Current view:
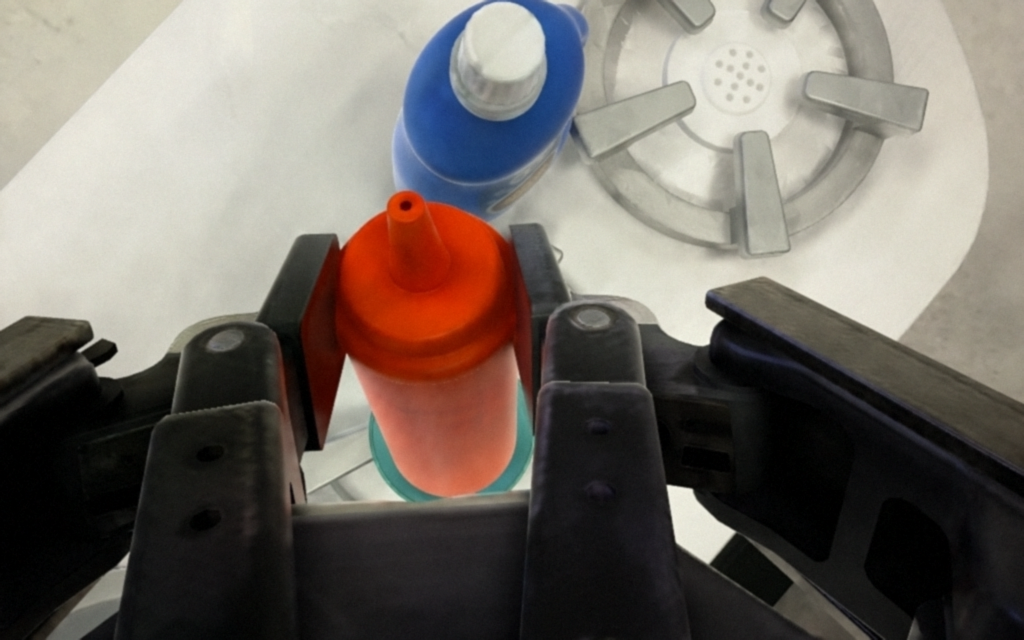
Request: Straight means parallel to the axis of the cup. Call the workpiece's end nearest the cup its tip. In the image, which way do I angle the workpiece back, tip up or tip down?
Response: Tip up

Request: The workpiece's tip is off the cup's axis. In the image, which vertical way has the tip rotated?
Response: Down

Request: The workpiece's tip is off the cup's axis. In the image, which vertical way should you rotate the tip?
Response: Up

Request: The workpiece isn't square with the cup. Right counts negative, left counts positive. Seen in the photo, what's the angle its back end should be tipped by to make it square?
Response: -4°

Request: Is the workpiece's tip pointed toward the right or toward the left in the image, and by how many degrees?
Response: Toward the right, 4°
